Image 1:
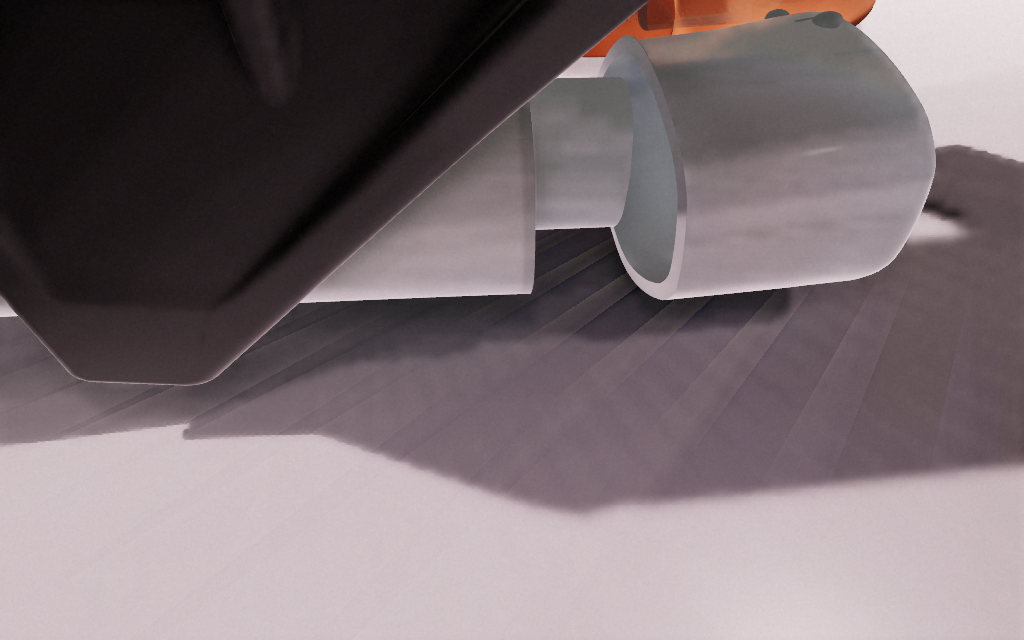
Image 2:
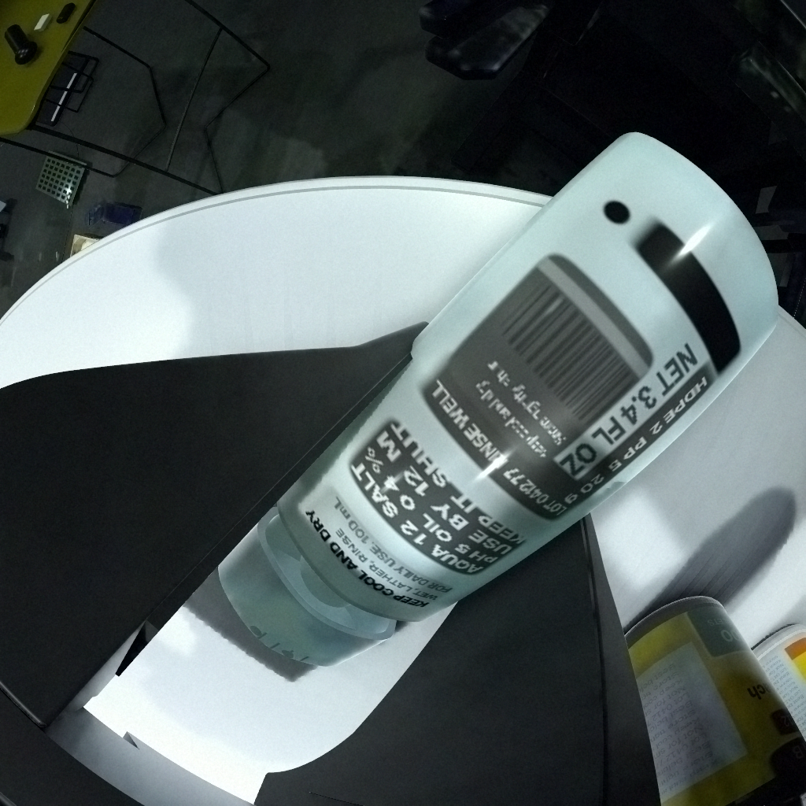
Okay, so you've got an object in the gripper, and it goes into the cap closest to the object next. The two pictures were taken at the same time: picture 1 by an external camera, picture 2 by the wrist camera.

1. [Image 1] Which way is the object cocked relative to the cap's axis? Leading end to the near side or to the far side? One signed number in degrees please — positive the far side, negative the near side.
3.8

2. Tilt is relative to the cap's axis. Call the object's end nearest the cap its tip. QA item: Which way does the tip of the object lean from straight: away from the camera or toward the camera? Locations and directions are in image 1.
The tip leans 3.8° away from the camera.

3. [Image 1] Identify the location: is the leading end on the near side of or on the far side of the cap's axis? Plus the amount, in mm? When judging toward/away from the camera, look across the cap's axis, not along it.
Near side, 1.8 mm

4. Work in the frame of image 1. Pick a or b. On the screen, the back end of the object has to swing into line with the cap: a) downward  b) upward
a

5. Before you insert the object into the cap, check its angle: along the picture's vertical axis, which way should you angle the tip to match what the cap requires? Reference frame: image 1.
Up
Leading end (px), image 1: (613, 155)
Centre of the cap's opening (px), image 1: (627, 167)
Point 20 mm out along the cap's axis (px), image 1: (480, 186)
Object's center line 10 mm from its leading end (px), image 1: (536, 158)
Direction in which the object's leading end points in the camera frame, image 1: [1.00, -0.05, 0.05]
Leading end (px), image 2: (330, 574)
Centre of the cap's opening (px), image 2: (331, 575)
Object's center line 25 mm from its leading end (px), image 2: (396, 523)
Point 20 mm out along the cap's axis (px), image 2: (384, 535)
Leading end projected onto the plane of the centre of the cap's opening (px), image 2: (325, 578)
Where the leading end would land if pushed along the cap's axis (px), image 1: (630, 153)
